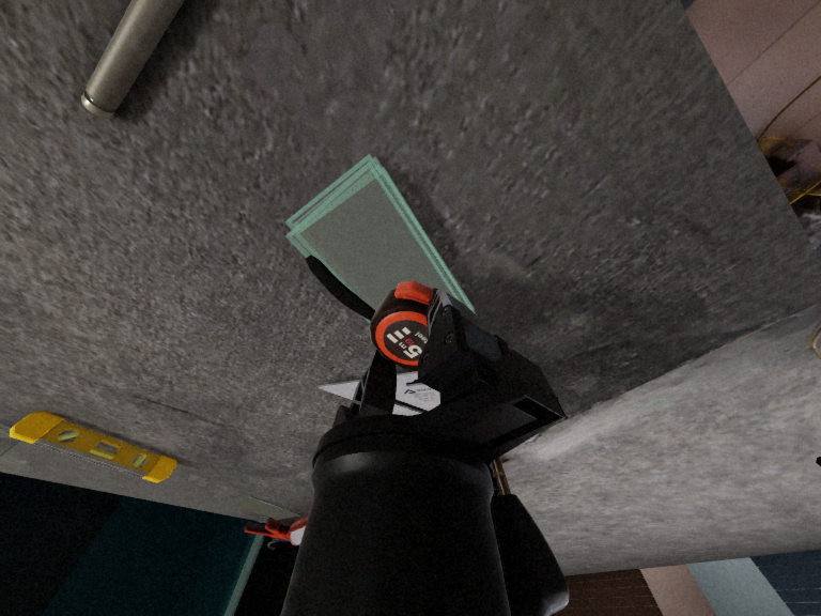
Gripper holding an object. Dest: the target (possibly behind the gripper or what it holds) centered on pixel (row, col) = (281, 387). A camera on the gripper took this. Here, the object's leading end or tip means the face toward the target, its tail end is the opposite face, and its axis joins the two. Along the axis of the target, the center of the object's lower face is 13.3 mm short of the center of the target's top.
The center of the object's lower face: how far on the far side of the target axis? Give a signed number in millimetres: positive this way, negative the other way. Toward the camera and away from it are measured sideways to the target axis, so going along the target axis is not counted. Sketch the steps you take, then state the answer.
Leading end at (380, 301), target at (387, 281)
Gap along the axis ≈ 13.3 mm
Pushed straight on, it lands at (382, 293)
Its miss has a component of 13.1 px farther from the camera
Scale that way ≈ 0.96 px/mm
Offset = 13.1 / 0.96 = 13.6 mm
So: 13.6
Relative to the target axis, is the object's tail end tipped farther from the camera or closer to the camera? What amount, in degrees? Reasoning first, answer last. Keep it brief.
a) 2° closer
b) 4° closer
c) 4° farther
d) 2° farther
Leading end at (380, 301)
30 mm back along its center line: (370, 322)
If it were straight, that would be at (374, 325)
The difference has a component of 0.8 px closer to the camera
At about 1.01 px/mm, that's 0.8 / 1.01 = 0.8 mm
Its tail end leans asin(0.8 / 30) = 2° that way, so its leading end points farther from the camera
So: a
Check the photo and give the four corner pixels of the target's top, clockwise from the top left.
(282, 233), (370, 161), (472, 319), (397, 352)
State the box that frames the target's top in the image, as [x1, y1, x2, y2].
[282, 161, 472, 352]
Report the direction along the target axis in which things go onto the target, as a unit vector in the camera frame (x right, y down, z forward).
[0.03, -0.60, 0.80]
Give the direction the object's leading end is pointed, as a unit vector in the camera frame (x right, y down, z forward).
[0.15, -0.54, 0.83]
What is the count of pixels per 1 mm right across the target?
1.2
